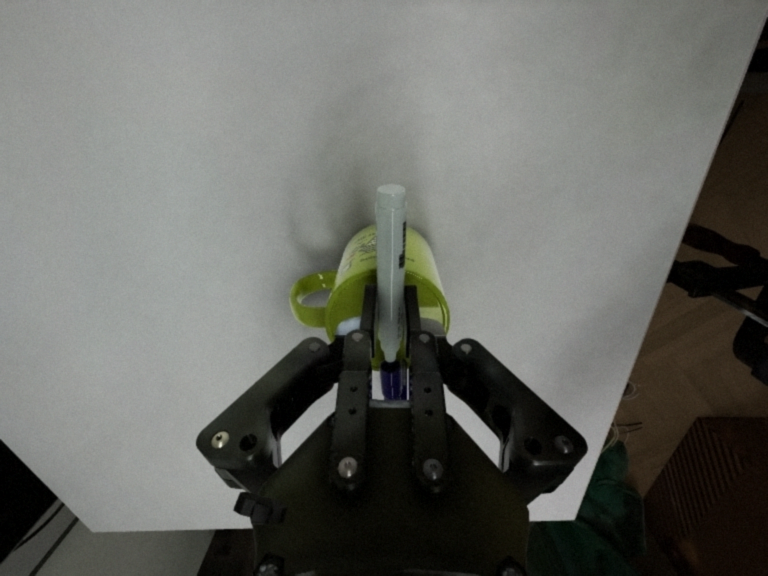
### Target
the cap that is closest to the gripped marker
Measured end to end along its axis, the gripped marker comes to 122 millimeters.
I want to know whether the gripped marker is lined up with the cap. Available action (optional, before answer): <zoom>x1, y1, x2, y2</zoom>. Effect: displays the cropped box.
<zoom>340, 300, 440, 400</zoom>
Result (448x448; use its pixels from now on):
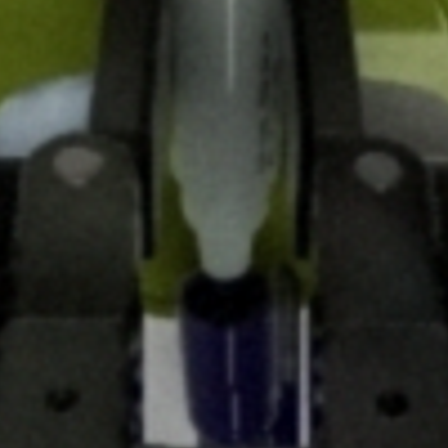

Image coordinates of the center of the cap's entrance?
[224, 294]

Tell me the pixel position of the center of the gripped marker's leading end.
[224, 292]

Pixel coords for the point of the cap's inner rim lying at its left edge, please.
[181, 296]

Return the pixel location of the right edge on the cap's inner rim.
[267, 291]

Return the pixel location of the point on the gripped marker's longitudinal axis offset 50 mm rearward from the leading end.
[226, 46]

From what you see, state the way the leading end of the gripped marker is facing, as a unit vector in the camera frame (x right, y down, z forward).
[0.01, 0.79, 0.61]

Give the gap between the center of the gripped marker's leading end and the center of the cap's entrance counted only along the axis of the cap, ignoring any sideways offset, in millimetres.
1.7 mm

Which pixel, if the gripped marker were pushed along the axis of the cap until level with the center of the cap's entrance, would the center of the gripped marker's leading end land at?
[225, 300]

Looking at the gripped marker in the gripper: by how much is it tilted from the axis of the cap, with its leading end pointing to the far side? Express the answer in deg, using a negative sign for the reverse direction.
+10.4

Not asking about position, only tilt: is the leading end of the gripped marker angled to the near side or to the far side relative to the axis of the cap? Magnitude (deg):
Far side, 10.4 degrees

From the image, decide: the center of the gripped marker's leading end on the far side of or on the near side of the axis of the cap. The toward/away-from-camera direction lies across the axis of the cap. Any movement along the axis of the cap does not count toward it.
Near side

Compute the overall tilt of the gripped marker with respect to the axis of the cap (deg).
10.7 degrees
